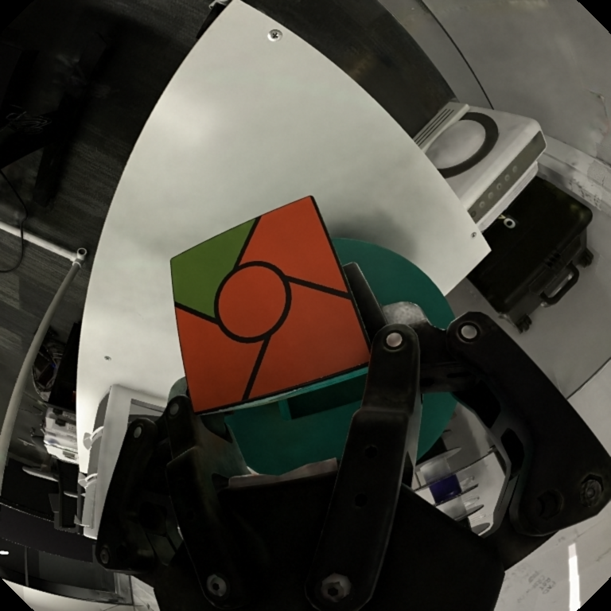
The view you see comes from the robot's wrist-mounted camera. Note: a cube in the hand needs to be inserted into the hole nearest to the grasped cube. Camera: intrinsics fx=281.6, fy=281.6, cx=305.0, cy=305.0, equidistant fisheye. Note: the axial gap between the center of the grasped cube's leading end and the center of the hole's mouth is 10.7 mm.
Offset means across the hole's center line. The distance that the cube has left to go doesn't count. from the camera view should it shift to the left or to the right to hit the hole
to the right
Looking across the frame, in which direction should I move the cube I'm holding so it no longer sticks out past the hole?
To the right.
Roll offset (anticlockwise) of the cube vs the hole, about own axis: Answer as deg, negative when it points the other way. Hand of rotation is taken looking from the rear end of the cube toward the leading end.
0
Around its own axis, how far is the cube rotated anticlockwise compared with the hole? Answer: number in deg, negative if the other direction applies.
0
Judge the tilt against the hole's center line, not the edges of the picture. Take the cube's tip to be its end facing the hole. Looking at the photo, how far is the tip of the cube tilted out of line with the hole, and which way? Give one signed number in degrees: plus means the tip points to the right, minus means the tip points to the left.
9°
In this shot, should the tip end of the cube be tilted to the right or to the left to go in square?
It should be tilted to the left.
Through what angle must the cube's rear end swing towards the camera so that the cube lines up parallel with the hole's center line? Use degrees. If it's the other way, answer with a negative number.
-10
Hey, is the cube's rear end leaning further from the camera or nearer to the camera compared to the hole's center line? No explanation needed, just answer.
Nearer
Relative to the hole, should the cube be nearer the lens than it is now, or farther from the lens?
Nearer
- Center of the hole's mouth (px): (327, 346)
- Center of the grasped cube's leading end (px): (299, 332)
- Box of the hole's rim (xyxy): [258, 281, 405, 421]
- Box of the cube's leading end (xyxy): [235, 261, 375, 405]
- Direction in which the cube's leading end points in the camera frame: [0.23, 0.26, 0.94]
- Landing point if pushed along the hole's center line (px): (302, 340)
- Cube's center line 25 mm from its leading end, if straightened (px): (290, 310)
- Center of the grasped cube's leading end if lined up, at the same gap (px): (326, 339)
